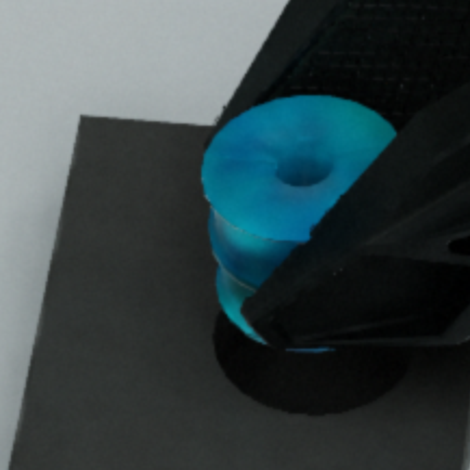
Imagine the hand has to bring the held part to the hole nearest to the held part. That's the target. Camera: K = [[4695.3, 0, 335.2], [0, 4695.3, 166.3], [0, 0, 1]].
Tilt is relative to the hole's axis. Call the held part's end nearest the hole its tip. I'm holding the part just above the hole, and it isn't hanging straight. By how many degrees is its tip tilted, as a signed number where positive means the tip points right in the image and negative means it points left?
4°

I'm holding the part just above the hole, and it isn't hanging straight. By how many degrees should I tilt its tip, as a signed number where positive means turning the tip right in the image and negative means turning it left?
-4°

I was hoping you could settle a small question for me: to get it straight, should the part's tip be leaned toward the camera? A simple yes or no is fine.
No

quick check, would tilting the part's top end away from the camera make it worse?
yes
